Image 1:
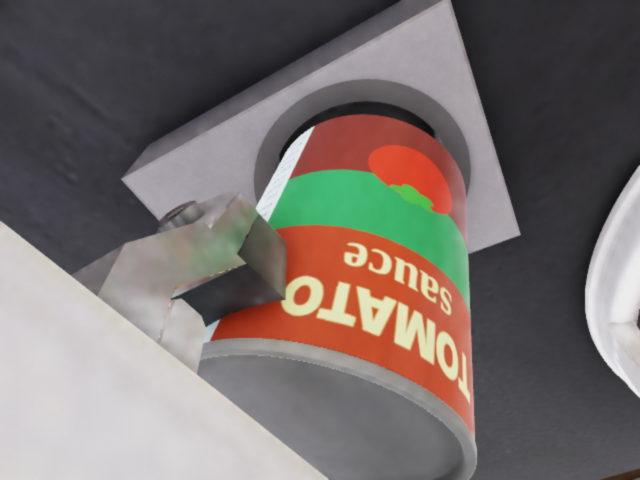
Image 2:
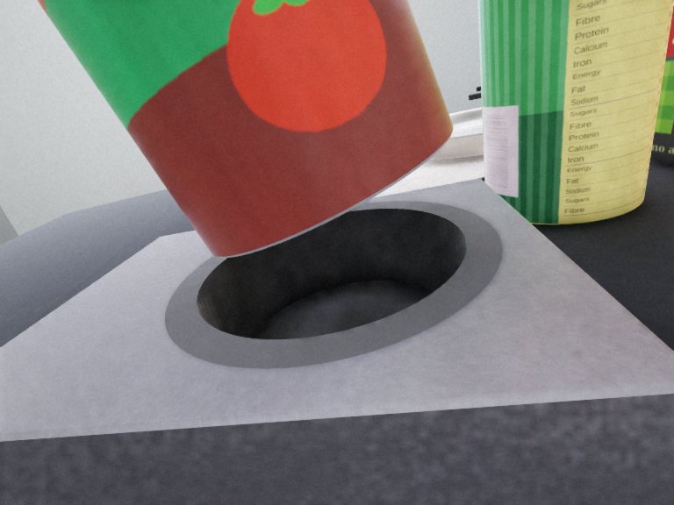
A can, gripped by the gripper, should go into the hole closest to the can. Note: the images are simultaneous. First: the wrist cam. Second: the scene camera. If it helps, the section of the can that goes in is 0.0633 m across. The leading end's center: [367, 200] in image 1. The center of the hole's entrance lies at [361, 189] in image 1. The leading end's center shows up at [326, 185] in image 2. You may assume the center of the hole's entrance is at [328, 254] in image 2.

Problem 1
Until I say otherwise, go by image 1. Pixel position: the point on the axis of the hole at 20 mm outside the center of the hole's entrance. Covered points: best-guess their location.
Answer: [365, 219]
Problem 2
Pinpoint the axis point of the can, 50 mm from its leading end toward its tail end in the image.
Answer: [338, 320]
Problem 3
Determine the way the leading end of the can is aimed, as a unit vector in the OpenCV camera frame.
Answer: [0.23, -0.67, 0.70]
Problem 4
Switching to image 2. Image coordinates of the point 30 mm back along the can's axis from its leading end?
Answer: [263, 64]
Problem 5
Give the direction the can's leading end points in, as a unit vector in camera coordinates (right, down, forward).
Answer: [0.45, 0.83, 0.34]
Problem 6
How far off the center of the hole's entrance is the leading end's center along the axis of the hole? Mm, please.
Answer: 16.6 mm
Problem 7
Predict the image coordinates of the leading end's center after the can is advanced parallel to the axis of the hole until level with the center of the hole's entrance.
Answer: [340, 246]
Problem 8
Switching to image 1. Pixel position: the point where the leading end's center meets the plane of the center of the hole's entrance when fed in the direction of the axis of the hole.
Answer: [363, 177]
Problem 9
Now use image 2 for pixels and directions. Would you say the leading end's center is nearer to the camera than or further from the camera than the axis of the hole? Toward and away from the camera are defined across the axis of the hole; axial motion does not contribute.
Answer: further
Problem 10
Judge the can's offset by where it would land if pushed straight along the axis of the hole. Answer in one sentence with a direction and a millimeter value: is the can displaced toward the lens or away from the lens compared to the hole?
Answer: It is displaced 3.6 mm away from the lens.
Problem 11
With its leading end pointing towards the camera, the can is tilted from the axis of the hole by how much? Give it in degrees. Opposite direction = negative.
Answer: 3
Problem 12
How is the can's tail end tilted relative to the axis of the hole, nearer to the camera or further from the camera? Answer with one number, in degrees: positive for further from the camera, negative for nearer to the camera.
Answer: 3
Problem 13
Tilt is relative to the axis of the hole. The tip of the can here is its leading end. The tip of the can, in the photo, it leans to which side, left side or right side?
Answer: right
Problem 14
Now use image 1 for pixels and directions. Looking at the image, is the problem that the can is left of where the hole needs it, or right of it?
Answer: It's right of it.
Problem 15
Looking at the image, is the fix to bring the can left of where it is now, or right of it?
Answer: The fix is to bring it left.
